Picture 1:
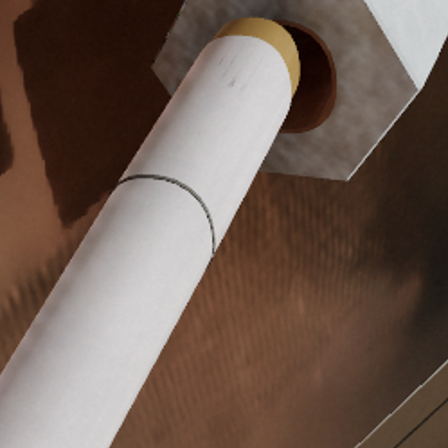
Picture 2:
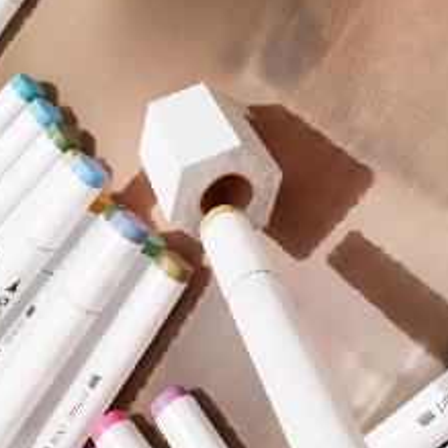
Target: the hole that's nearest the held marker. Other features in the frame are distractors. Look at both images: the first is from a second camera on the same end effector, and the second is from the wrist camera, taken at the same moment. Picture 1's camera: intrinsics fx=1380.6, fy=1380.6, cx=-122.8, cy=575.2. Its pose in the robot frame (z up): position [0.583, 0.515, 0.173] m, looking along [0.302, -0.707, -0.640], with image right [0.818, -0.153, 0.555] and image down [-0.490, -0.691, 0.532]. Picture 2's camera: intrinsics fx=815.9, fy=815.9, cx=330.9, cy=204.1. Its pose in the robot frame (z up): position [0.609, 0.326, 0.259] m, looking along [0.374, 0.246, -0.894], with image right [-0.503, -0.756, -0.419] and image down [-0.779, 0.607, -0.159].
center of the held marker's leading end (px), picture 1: (257,60)
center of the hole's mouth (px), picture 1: (278,78)
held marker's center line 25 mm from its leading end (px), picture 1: (192,173)
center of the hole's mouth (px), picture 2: (226,198)
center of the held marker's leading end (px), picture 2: (220,222)
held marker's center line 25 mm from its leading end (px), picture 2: (242,269)
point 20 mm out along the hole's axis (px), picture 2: (245,233)
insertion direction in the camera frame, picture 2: [-0.38, -0.53, 0.76]
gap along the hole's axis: 5.0 mm
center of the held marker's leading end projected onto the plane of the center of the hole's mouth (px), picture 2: (215,213)
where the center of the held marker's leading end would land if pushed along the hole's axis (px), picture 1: (269,38)

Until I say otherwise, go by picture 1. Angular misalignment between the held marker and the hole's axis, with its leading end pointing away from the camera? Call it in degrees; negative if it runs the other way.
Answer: 1

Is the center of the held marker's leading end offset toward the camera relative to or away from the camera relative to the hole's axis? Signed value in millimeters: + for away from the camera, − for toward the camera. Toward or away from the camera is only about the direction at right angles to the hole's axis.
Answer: -5.2

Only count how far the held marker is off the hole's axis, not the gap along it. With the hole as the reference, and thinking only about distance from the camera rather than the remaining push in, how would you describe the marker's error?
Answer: Closer to the camera than the target

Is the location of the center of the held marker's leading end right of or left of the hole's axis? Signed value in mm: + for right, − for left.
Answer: -3.9

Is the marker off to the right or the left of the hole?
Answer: It's off to the left.

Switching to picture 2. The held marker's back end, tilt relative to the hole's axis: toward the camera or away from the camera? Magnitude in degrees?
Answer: 0°

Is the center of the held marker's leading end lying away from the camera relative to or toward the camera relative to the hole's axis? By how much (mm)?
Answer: away, 3.6 mm
